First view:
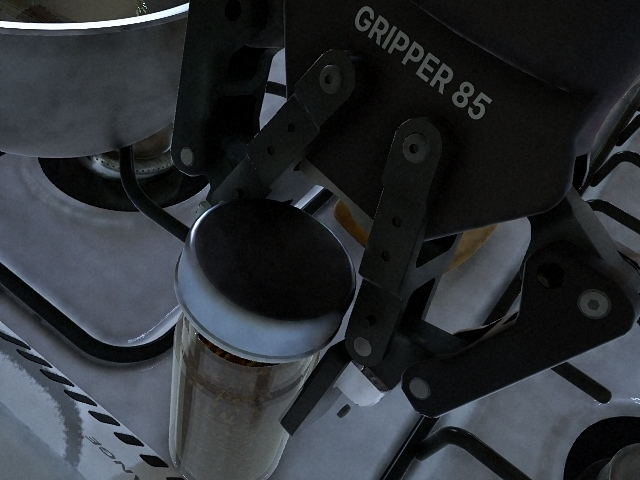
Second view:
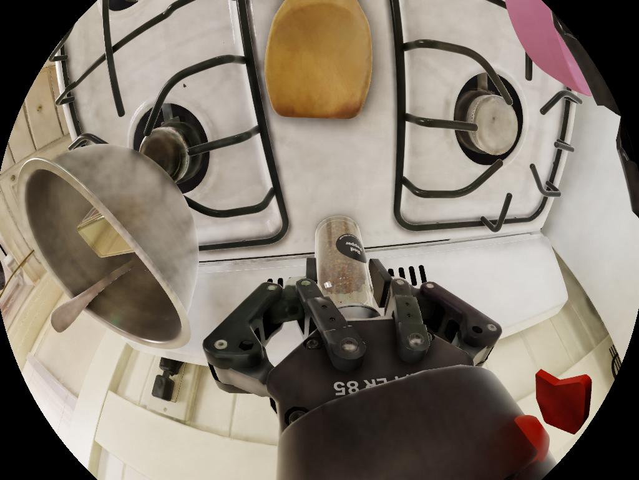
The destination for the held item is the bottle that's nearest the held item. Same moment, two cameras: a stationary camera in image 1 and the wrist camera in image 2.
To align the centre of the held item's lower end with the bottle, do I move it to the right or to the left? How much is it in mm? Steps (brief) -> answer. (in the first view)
Leading end at (260, 290), bottle at (255, 309)
Gap along the axis ≈ 9.5 mm
Pushed straight on, it lands at (256, 310)
Its miss has a component of 1.3 px to the right
Scale that way ≈ 3.63 px/mm
Offset = 1.3 / 3.63 = 0.4 mm
=> Left, 0.4 mm
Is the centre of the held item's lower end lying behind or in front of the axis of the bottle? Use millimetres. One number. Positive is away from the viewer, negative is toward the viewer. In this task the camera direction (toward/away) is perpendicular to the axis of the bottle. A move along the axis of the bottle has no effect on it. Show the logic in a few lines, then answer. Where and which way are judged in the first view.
The first view: leading end at (260, 290), bottle at (255, 309)
The second view: leading end at (347, 327), bottle at (345, 315)
Let g be the gap along the axis, d the offset away from the first view's camera, and s the offset to the right in the first view
s ≈ 0.4 mm
In the first view it looks 5.1 mm out along the axis: 0.56 g + 0.83 d = 5.1
In the second view it looks 8.2 mm out along the axis: 0.85 g - 0.47 d - 0.24 s = 8.2
Solving: g = 9.6 mm, d = -0.3 mm
=> -0.3
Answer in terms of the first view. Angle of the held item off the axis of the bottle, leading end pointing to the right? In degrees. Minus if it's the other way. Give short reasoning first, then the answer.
Leading end at (260, 290)
10 mm back along its center line: (271, 265)
If it were straight, that would be at (265, 267)
The difference has a component of 5.1 px to the right
At about 3.95 px/mm, that's 5.1 / 3.95 = 1.3 mm
Its back end leans asin(1.3 / 10) = 7° that way, so its leading end points to the left
=> -7
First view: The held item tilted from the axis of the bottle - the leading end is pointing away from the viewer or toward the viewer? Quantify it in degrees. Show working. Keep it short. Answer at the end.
If it were straight, the held item would be seen about 36° from end-on
It's seen about 43° from end-on
Its back end leans 43 - 36 = 7° away from the viewer, so its leading end points toward the viewer
=> Toward, 7°
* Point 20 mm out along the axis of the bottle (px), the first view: (264, 265)
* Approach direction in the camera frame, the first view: [-0.20, 0.64, 0.75]
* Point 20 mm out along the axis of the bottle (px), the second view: (348, 341)
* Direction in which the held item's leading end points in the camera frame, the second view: [-0.04, -0.48, 0.88]
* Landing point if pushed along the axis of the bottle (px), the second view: (346, 315)
